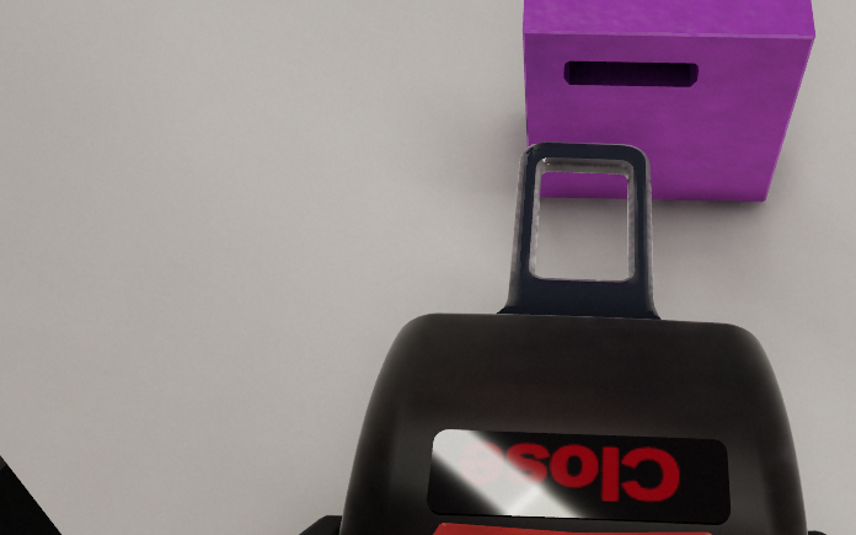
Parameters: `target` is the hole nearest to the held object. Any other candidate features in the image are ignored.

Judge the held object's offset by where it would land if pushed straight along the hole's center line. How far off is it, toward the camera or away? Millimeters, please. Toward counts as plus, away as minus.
+5 mm
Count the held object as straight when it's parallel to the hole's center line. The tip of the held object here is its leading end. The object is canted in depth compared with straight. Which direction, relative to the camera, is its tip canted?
Away from the camera
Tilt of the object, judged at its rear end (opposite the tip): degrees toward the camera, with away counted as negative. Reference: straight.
9°
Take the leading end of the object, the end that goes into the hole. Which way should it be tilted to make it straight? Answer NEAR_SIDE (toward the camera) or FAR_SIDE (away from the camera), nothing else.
NEAR_SIDE
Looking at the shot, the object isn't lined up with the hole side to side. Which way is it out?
Left
